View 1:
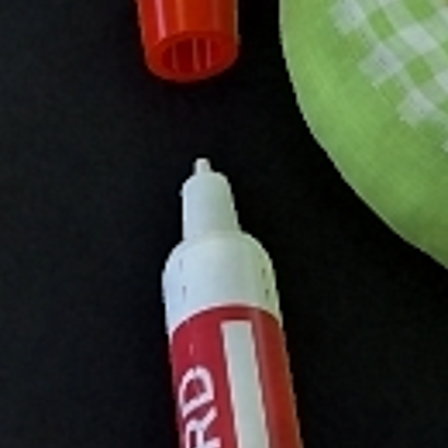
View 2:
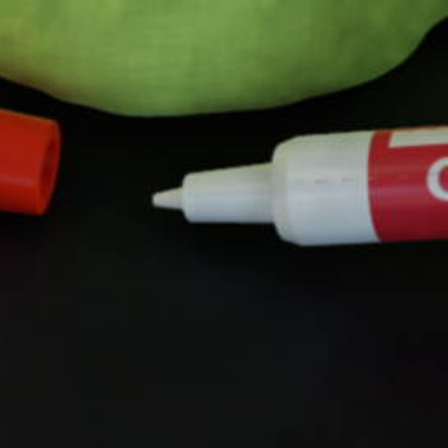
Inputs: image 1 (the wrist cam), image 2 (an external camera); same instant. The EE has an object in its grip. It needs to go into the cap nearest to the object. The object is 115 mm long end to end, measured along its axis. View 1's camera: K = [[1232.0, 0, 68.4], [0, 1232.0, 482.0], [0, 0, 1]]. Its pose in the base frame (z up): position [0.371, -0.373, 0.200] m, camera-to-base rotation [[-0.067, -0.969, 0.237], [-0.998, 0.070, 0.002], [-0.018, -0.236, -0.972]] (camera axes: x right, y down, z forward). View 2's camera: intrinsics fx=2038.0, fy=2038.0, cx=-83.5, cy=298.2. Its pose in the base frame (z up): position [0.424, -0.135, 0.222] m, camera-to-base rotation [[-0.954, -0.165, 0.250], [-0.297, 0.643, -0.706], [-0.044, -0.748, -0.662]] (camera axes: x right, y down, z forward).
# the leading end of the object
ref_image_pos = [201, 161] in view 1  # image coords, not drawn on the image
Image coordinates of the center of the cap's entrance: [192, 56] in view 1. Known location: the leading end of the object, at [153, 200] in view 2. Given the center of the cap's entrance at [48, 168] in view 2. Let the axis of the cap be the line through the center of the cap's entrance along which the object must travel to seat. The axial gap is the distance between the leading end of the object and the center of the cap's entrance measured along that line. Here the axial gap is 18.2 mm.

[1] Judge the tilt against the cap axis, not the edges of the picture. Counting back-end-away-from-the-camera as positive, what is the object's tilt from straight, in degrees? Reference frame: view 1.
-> -16 degrees
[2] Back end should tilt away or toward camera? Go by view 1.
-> away
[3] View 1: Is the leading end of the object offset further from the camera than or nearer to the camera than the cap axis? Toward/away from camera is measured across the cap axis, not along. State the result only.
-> further
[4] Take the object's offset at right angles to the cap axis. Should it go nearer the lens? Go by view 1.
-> Yes
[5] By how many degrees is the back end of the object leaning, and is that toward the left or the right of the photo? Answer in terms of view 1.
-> 2°, toward the right.
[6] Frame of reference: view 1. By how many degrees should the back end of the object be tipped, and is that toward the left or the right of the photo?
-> 2°, toward the left.
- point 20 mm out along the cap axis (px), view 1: [202, 160]
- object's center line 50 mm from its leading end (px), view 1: [234, 402]
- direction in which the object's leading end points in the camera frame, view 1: [-0.05, -0.87, 0.49]
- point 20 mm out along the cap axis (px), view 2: [164, 186]
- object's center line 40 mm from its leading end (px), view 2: [392, 185]
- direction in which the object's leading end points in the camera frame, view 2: [-0.90, 0.04, 0.43]
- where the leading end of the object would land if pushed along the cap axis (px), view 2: [49, 183]
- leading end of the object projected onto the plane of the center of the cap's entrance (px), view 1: [193, 67]
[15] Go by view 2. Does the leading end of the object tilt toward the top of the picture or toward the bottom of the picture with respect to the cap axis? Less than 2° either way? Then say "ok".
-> down
